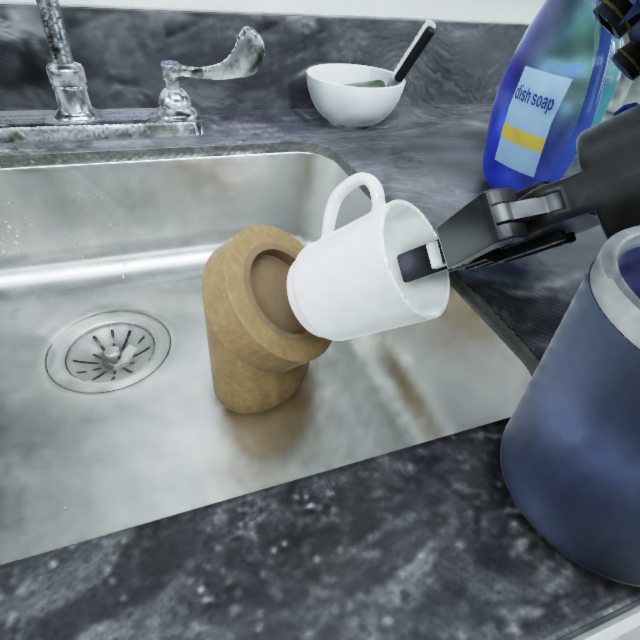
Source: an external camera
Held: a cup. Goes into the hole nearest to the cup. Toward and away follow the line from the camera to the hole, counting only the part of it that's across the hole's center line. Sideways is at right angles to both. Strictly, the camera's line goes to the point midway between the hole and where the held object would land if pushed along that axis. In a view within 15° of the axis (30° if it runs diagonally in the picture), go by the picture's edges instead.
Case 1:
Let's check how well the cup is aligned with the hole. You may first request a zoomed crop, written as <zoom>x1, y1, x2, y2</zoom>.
<zoom>220, 190, 480, 450</zoom>
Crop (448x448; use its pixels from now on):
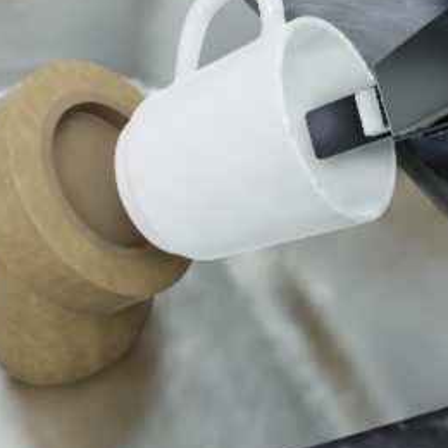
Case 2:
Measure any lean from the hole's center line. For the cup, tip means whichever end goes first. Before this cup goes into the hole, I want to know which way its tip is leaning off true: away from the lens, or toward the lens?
Away from the lens
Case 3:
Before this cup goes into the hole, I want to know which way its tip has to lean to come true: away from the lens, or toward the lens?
Toward the lens
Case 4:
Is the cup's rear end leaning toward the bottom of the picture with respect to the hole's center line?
yes
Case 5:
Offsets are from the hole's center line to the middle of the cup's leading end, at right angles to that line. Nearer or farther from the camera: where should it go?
farther
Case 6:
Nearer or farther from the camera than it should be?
nearer
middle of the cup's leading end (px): [167, 183]
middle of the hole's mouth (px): [114, 173]
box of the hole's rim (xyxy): [51, 101, 170, 248]
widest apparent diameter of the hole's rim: 158 px
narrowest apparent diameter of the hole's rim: 102 px
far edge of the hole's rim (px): [156, 152]
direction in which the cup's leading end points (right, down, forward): [-0.72, 0.24, 0.65]
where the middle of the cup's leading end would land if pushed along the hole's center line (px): [118, 209]
